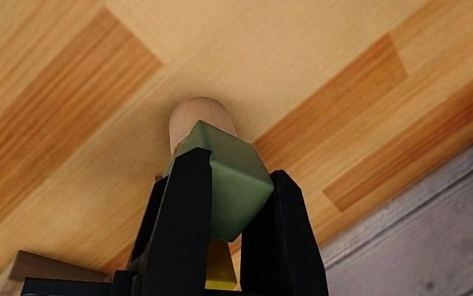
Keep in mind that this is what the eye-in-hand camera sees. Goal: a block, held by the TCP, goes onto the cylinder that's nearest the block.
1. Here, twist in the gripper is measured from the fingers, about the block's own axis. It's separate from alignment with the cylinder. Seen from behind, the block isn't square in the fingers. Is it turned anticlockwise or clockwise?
clockwise
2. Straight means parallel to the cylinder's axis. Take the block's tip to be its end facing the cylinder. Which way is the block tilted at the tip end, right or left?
Left
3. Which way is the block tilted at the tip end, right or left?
Left
